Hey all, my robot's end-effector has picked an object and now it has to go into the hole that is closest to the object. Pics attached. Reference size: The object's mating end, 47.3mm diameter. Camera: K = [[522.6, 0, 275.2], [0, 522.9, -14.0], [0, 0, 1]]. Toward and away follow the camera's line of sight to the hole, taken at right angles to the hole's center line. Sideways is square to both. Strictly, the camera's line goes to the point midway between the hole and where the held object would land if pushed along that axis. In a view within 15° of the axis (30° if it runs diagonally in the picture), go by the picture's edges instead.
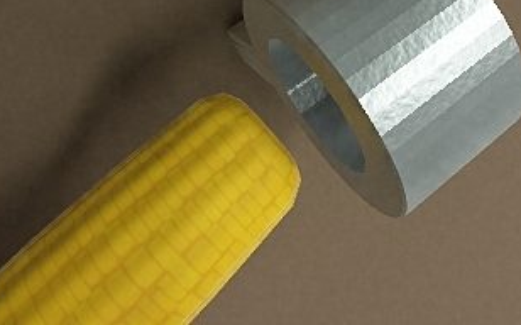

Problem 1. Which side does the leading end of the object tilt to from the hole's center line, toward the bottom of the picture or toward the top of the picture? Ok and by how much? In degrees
8 degrees up
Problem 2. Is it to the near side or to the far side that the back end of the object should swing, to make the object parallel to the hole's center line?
near side
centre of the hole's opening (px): (313, 105)
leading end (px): (267, 129)
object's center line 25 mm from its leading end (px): (210, 184)
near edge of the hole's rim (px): (330, 93)
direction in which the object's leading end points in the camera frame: [0.73, -0.63, 0.25]
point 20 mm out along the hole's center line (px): (263, 140)
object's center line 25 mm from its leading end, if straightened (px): (203, 175)
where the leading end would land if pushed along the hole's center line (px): (307, 101)
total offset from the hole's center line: 5.2 mm
